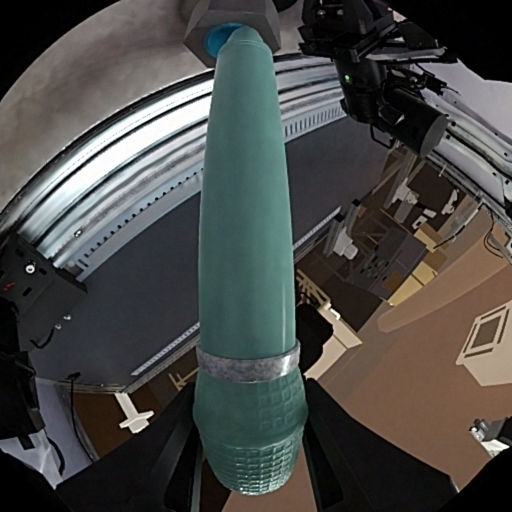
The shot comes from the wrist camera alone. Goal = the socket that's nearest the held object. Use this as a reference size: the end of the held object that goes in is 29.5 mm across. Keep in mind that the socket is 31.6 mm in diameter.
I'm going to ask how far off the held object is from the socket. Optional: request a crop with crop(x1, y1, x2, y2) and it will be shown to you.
crop(110, 0, 390, 280)
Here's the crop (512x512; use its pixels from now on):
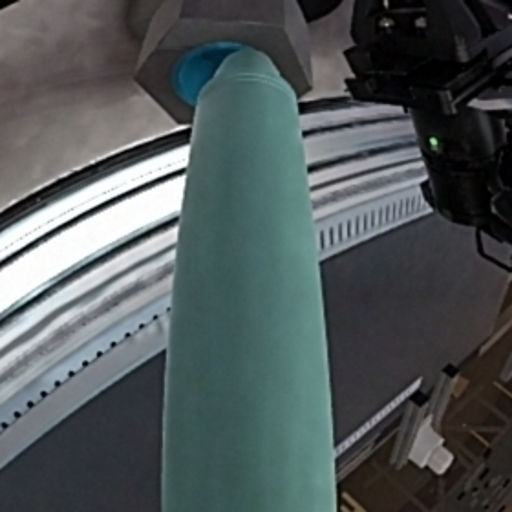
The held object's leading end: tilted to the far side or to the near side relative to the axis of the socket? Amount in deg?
Far side, 9°
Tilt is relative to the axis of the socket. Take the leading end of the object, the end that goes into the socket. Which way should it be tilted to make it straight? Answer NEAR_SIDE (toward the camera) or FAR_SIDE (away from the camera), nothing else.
NEAR_SIDE
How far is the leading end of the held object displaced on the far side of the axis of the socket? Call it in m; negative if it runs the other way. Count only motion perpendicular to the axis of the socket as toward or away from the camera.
-0.0091
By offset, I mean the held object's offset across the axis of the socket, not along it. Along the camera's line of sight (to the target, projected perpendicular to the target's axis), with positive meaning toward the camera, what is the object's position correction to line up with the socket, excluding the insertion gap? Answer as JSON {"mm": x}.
{"mm": -9.1}
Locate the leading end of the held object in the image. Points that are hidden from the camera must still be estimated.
(247, 67)
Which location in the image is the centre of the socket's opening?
(223, 79)
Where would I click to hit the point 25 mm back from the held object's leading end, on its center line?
(246, 102)
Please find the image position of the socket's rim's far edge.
(222, 107)
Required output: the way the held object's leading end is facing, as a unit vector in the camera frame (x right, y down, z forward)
[-0.02, -1.00, 0.08]
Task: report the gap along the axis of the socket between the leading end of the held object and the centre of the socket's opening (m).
0.0030 m
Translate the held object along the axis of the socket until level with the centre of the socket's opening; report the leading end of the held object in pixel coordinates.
(247, 62)
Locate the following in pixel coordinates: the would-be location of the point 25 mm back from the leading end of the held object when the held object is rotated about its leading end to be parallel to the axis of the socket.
(244, 111)
